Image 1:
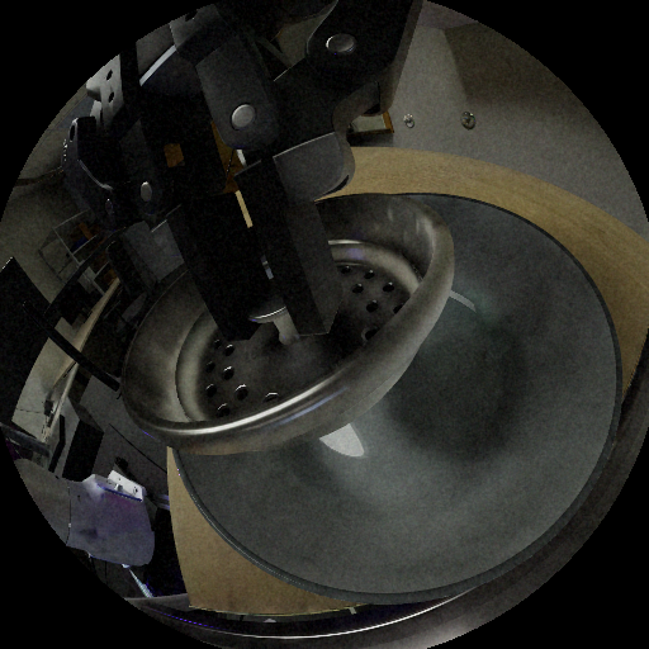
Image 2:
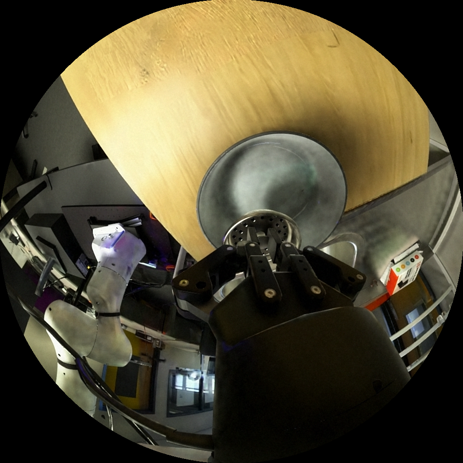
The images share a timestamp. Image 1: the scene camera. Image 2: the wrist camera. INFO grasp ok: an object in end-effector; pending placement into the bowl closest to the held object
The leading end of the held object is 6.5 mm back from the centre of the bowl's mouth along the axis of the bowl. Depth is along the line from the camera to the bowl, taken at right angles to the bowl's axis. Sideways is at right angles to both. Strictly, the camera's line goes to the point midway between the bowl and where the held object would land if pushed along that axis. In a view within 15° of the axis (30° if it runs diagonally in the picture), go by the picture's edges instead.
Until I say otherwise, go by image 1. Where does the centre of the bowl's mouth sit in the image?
(371, 285)
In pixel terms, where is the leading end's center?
(294, 332)
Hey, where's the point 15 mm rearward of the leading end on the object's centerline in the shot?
(269, 290)
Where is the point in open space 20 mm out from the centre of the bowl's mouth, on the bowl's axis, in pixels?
(357, 233)
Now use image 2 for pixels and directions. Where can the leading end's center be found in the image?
(259, 234)
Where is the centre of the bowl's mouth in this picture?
(279, 215)
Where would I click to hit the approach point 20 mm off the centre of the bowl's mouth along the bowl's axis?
(284, 226)
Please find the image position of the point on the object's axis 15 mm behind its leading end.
(261, 243)
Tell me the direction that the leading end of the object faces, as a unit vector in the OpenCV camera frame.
[0.00, -0.57, 0.82]
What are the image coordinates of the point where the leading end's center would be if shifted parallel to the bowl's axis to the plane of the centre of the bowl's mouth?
(259, 231)
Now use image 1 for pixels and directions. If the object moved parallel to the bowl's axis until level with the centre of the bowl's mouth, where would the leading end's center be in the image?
(303, 345)
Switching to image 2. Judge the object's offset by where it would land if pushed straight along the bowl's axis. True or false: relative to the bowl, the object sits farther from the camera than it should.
True
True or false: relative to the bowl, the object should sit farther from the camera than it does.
False
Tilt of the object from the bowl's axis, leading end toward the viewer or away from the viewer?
away
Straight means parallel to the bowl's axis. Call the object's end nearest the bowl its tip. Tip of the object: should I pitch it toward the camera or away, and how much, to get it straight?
Toward, 5°
